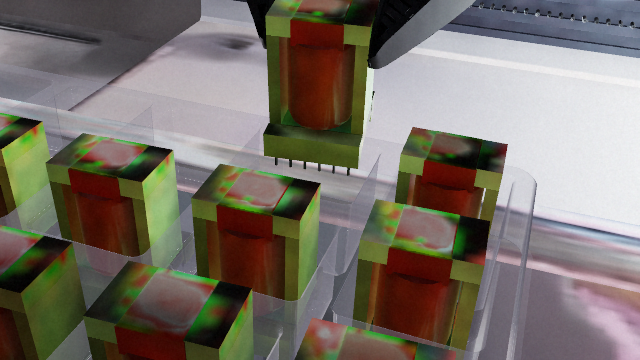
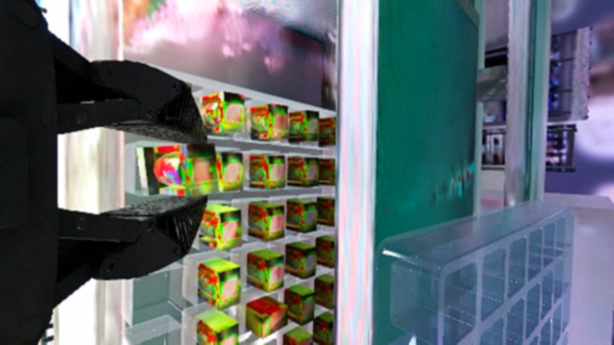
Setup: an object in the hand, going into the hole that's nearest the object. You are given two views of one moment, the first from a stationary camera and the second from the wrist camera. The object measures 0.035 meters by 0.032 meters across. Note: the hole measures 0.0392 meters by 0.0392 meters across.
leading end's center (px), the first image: (321, 144)
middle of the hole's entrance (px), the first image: (314, 163)
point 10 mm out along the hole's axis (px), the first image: (315, 139)
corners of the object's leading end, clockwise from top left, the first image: (295, 116), (363, 125), (349, 175), (274, 165)
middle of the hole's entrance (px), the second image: (164, 169)
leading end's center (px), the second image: (161, 168)
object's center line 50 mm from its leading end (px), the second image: (201, 169)
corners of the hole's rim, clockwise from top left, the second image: (135, 140), (191, 144), (190, 194), (134, 197)
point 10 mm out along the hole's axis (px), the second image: (170, 169)
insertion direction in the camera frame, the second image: [-0.73, -0.03, 0.69]
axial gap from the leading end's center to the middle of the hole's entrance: 6 mm
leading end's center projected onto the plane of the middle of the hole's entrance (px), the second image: (158, 168)
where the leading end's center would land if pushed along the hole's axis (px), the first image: (320, 157)

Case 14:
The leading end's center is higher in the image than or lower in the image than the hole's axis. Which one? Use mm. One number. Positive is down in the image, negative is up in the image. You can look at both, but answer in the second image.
0

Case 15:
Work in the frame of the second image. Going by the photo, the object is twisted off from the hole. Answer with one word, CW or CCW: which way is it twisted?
CCW

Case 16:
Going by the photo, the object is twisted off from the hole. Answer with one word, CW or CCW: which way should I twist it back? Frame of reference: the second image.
CW

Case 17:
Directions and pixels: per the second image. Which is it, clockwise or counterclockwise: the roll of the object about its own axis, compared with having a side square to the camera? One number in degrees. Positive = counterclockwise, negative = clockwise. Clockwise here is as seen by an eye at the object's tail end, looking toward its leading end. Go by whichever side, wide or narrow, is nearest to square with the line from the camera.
8

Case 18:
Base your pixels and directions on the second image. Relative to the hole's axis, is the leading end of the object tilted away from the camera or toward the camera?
toward

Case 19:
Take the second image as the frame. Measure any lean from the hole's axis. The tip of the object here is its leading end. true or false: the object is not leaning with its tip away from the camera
true

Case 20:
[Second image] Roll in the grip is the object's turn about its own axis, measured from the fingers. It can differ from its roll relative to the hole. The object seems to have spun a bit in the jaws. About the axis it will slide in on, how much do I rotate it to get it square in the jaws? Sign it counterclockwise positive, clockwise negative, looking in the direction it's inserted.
-7°

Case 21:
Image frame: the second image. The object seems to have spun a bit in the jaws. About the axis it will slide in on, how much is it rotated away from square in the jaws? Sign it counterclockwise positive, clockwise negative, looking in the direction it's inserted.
7°

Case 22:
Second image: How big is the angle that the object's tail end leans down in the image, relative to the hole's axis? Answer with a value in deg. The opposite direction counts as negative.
-1

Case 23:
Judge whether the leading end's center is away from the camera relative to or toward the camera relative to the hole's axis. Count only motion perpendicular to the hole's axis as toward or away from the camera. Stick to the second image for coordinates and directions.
toward

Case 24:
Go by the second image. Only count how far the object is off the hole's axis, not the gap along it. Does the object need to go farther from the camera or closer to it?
Farther from the camera, by 5 mm.
